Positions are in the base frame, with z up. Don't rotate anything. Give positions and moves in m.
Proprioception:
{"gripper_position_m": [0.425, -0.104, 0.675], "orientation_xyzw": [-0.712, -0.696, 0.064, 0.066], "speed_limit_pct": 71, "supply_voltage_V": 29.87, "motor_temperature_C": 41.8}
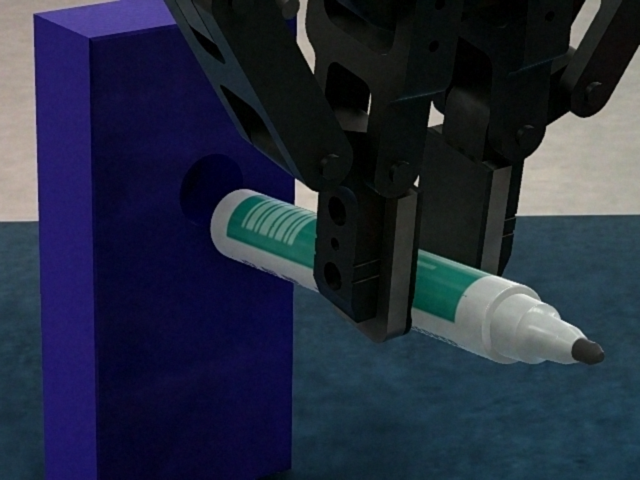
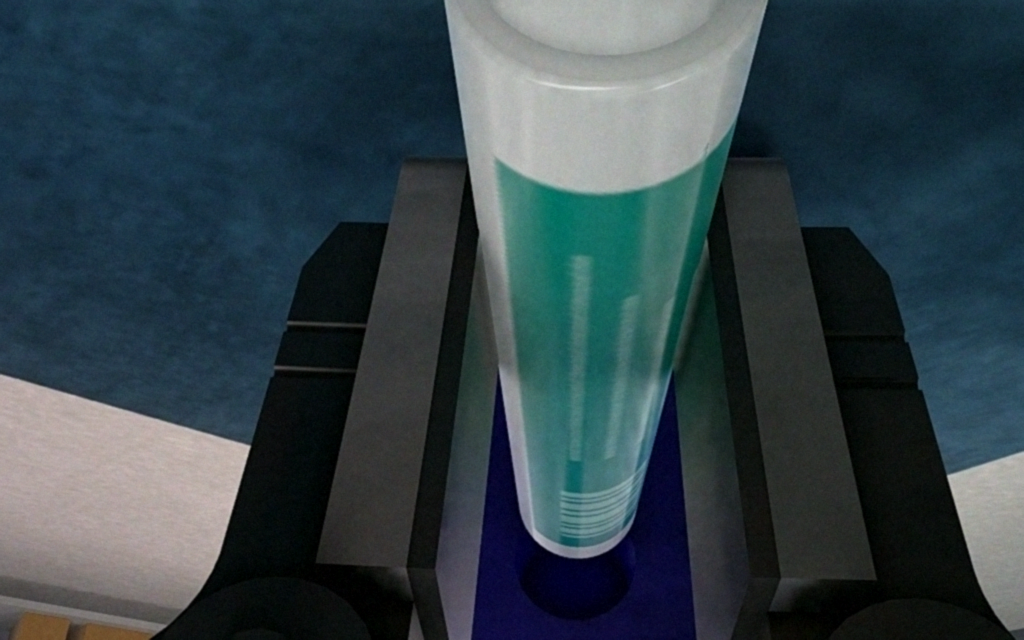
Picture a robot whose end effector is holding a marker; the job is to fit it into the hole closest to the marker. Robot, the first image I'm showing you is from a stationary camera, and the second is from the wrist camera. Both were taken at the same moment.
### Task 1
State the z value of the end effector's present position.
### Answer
0.675 m

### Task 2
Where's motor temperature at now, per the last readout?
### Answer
41.8 C
